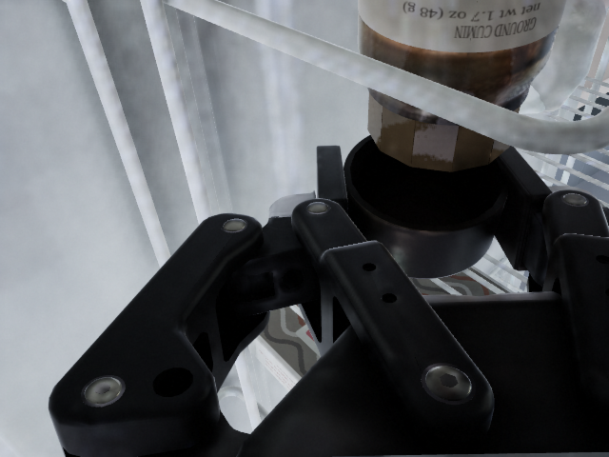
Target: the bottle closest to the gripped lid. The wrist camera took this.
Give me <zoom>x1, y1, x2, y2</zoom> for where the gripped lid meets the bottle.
<zoom>190, 0, 550, 360</zoom>
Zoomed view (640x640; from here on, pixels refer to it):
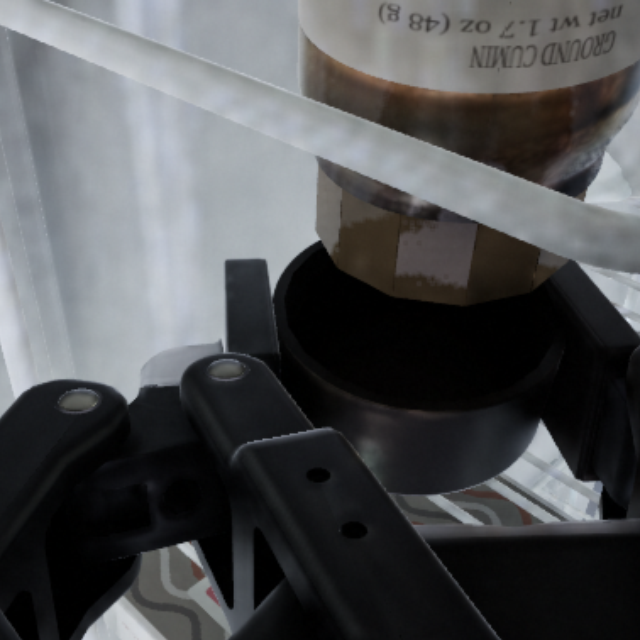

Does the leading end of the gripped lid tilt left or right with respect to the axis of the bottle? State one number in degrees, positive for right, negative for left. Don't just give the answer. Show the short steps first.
Leading end at (417, 306)
10 mm back along its center line: (408, 355)
If it were straight, that would be at (411, 356)
The difference has a component of 2.3 px left
At about 6.44 px/mm, that's 2.3 / 6.44 = 0.4 mm
Its tail end leans asin(0.4 / 10) = 2° that way, so its leading end points right
Answer: 2

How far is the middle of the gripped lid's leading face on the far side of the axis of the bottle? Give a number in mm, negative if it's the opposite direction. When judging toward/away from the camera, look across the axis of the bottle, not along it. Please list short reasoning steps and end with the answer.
Leading end at (417, 306), bottle at (442, 228)
Gap along the axis ≈ 6.5 mm
Pushed straight on, it lands at (422, 271)
Its miss has a component of 45.2 px toward the camera
Scale that way ≈ 3.83 px/mm
Offset = 45.2 / 3.83 = 11.8 mm
Answer: -11.8

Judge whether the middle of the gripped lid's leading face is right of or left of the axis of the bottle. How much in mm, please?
Left, 2.1 mm

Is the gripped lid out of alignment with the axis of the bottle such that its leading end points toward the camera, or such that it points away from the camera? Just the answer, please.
Toward

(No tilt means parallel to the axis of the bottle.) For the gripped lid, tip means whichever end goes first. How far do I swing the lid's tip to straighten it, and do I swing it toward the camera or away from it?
2°, away from the camera

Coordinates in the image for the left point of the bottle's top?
(317, 216)

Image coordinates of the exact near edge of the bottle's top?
(432, 304)

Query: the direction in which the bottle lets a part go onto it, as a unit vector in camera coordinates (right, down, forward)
[-0.05, -0.72, -0.69]

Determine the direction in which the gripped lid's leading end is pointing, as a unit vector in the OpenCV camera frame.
[-0.02, -0.69, -0.72]

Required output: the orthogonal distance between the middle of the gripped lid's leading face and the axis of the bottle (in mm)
12.0 mm
